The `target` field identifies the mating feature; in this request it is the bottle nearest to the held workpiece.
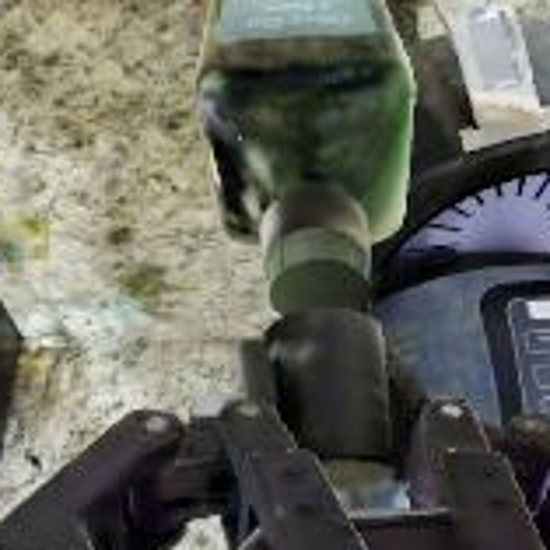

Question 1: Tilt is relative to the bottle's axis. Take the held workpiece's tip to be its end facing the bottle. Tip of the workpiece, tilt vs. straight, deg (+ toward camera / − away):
11°
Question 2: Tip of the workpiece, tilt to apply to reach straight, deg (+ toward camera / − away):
-11°
